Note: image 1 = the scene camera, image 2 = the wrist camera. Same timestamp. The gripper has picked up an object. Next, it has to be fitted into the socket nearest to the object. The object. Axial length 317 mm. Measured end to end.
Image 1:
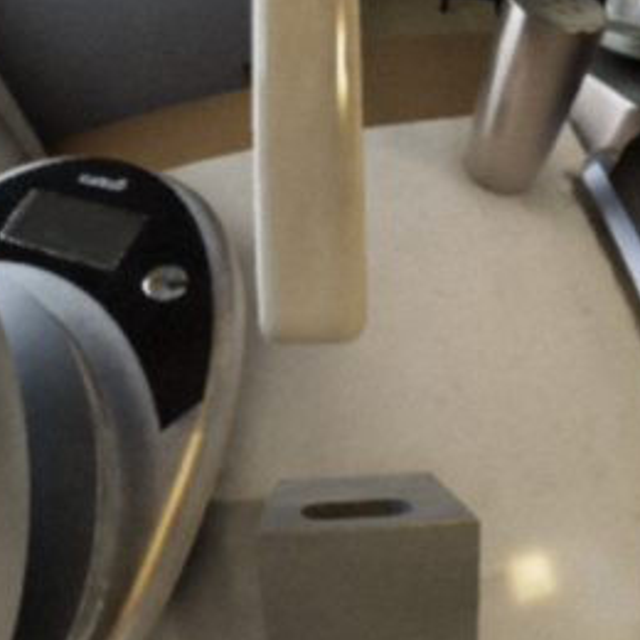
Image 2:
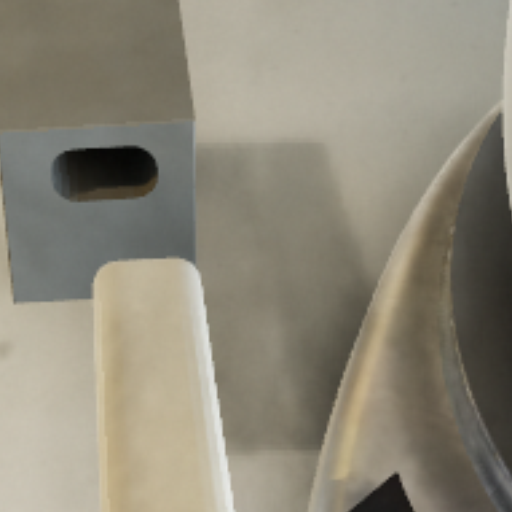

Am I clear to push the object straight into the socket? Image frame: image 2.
Not yet. Swing the object's tail end 10 degrees to the far side, pivoting on its leading end. Shift the object 0.49 cm left. Then push it straight in.
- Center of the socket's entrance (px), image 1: [356, 509]
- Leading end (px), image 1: [314, 344]
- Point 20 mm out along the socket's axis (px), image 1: [350, 370]
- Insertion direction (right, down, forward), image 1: [0.05, 1.00, 0.07]
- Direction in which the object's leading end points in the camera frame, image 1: [0.03, 0.97, 0.25]
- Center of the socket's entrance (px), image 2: [104, 174]
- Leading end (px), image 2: [145, 275]
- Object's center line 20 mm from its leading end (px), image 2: [153, 354]
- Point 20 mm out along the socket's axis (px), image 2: [110, 260]
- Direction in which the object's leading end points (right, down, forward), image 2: [-0.01, -0.50, 0.86]
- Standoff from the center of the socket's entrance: 2.39 cm
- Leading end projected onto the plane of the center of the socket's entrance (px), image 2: [136, 171]
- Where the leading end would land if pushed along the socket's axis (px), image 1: [323, 511]
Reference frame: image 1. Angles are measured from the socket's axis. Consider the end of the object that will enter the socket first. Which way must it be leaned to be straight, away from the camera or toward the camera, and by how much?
Toward the camera, 10°
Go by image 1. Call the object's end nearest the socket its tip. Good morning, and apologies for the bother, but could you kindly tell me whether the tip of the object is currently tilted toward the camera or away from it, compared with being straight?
Away
